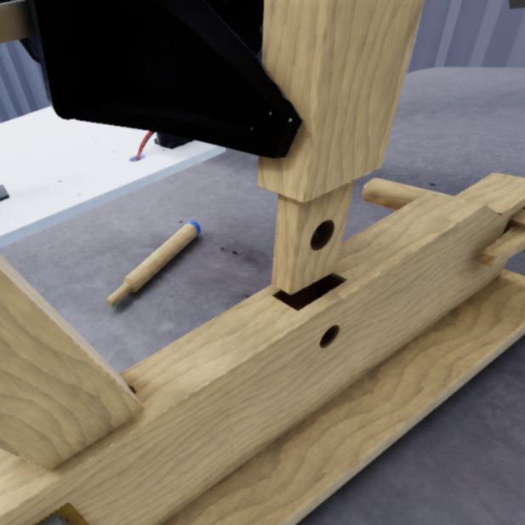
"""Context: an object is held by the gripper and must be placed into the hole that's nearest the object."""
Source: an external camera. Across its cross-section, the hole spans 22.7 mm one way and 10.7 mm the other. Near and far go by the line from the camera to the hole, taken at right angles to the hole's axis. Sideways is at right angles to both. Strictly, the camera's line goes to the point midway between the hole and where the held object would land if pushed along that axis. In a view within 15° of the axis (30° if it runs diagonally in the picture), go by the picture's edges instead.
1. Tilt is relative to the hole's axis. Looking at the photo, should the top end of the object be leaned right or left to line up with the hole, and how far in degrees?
Left, 2.3°
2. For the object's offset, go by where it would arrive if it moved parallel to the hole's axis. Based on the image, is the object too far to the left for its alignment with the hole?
Yes
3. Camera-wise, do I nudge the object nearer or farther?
nearer
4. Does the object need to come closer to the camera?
Yes.
